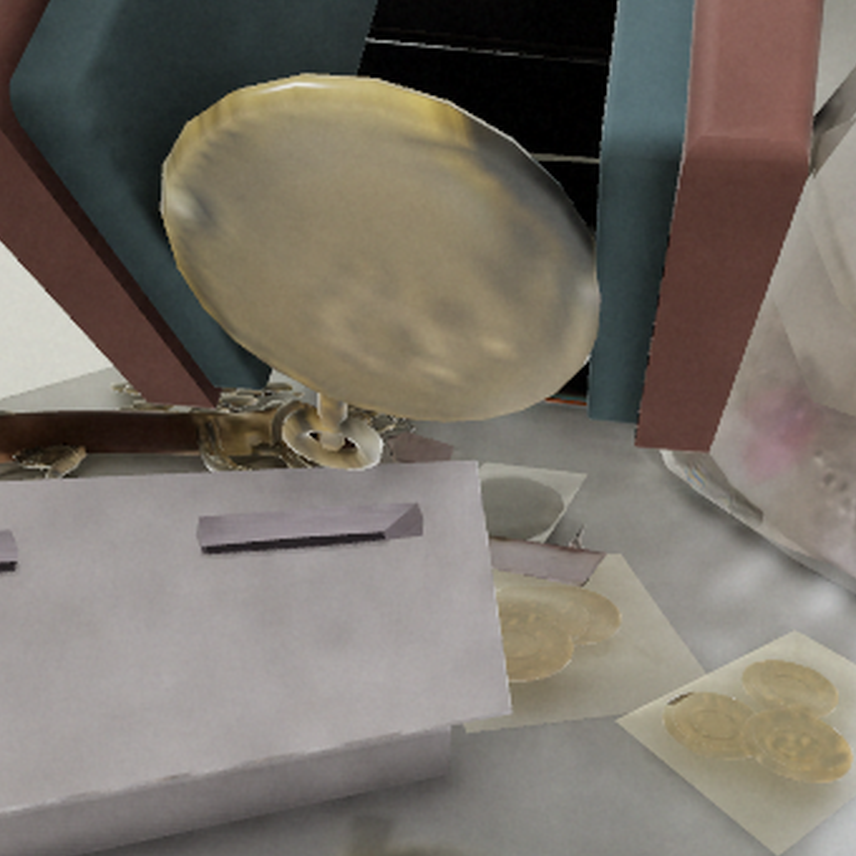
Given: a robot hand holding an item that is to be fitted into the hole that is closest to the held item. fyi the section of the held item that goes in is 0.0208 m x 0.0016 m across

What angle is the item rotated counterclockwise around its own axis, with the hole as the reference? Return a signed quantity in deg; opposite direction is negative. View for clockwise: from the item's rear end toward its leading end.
-20.2
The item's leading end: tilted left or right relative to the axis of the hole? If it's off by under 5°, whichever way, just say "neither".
neither
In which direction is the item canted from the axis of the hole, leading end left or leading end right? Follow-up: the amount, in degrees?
left, 1.0°
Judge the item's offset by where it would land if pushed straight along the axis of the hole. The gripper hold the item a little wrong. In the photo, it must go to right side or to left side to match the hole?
Right side
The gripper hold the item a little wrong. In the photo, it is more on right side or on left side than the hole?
Left side
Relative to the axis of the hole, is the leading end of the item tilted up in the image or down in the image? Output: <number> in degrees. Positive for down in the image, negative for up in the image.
8.5
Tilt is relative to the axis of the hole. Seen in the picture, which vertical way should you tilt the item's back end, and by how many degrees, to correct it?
Down, 8.5°
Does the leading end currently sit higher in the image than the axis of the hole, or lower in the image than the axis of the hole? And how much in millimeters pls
0 mm
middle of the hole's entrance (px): (316, 527)
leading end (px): (325, 460)
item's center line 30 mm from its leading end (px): (447, 150)
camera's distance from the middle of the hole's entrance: 8.4 cm
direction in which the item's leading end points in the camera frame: [-0.41, 0.26, 0.87]
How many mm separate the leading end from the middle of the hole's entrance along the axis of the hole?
Unclear from nearly end-on: about 21 to 32 mm. A side view would help.
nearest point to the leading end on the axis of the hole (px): (359, 465)
